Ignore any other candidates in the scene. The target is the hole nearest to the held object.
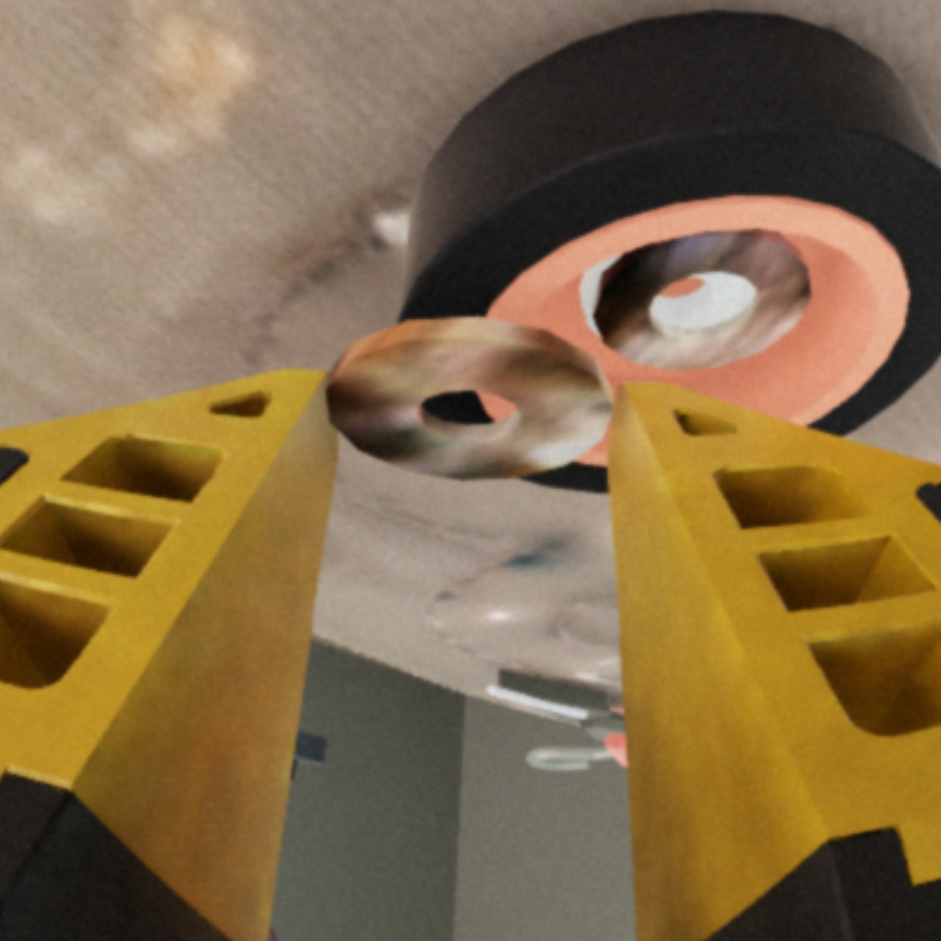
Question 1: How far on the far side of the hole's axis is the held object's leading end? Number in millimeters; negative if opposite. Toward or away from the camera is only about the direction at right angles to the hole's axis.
-6.8
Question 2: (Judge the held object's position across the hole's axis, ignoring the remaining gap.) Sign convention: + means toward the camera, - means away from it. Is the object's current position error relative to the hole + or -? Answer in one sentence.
The error is +.
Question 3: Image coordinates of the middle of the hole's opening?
(692, 361)
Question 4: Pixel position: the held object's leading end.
(469, 399)
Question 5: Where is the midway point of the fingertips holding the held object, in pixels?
(469, 413)
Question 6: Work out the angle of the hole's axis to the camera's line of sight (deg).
55
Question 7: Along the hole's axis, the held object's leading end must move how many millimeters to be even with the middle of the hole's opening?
7.8 mm
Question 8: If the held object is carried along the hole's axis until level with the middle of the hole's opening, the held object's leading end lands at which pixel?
(472, 341)
